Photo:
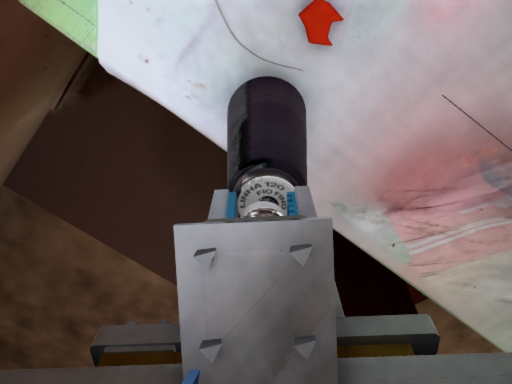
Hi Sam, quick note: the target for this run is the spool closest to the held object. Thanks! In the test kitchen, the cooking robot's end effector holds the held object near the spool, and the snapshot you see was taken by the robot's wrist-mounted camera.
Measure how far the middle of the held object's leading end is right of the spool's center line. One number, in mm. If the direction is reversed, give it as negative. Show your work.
Leading end at x=263, y=223, spool at x=267, y=205
Gap along the axis ≈ 13.0 mm
Pushed straight on, it lands at x=263, y=206
Its miss has a component of 3.4 px left
Scale that way ≈ 2.22 px/mm
Offset = 3.4 / 2.22 = 1.5 mm
Answer: -1.5
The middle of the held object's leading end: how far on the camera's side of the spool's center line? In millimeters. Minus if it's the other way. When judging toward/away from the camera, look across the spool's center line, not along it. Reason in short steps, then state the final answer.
Leading end at x=263, y=223, spool at x=267, y=205
Gap along the axis ≈ 13.0 mm
Pushed straight on, it lands at x=263, y=206
Its miss has a component of 0.8 px away from the camera
Scale that way ≈ 1.84 px/mm
Offset = 0.8 / 1.84 = 0.4 mm
Answer: -0.4
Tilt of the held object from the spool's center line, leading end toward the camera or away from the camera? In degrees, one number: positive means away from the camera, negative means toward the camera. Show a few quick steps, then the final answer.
If it were straight, the held object would be seen about 37° from end-on
It's seen about 23° from end-on
Its rear end leans 37 - 23 = 14° toward the camera, so its leading end points away from the camera
Answer: 14
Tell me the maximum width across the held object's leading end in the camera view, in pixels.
49 px
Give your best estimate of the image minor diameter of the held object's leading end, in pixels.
45 px
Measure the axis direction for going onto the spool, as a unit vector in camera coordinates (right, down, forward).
[0.01, -0.54, 0.84]
